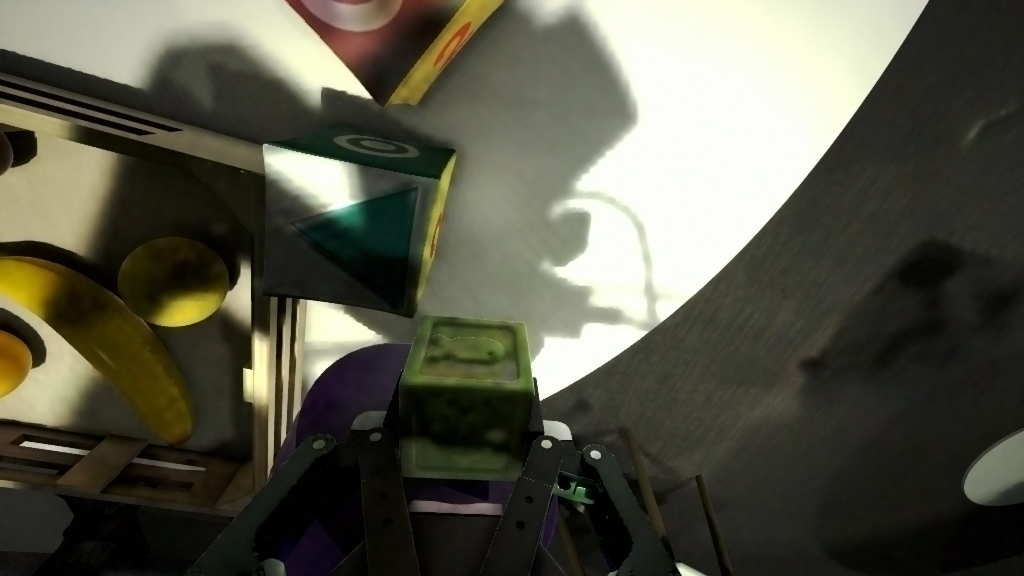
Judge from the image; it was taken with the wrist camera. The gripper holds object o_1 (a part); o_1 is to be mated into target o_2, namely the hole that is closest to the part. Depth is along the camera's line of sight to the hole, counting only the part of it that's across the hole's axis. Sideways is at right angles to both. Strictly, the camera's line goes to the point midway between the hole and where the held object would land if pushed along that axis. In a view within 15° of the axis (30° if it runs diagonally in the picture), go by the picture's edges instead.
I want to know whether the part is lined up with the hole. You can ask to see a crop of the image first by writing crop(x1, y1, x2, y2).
crop(300, 250, 580, 530)
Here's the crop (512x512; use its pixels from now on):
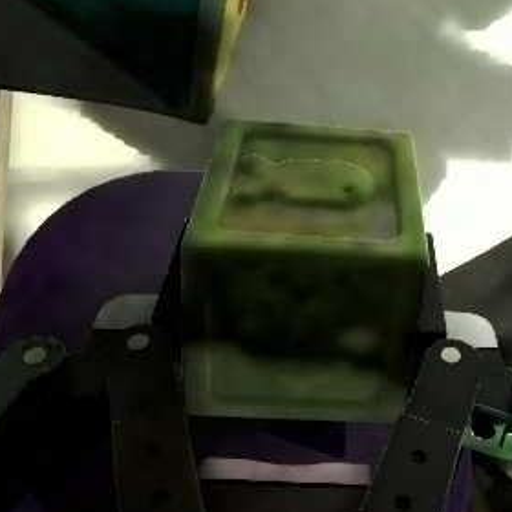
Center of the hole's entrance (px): (266, 344)
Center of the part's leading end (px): (301, 336)
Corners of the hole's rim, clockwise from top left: (200, 246), (347, 307), (344, 460), (156, 395)
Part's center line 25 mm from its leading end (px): (307, 268)
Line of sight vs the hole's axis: 46 degrees
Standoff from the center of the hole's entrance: 14.8 mm
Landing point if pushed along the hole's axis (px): (277, 368)
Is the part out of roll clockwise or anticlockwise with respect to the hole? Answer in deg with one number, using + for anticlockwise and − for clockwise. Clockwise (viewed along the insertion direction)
0
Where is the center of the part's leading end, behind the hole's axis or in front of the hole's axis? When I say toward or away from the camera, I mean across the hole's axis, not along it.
In front
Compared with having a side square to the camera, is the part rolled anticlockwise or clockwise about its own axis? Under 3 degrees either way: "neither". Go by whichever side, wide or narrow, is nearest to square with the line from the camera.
neither
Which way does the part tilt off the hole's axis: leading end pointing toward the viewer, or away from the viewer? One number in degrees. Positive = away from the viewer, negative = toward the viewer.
10
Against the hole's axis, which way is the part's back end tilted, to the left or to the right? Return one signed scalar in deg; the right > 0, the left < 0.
-23
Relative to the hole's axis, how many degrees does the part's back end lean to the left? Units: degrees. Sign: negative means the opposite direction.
23
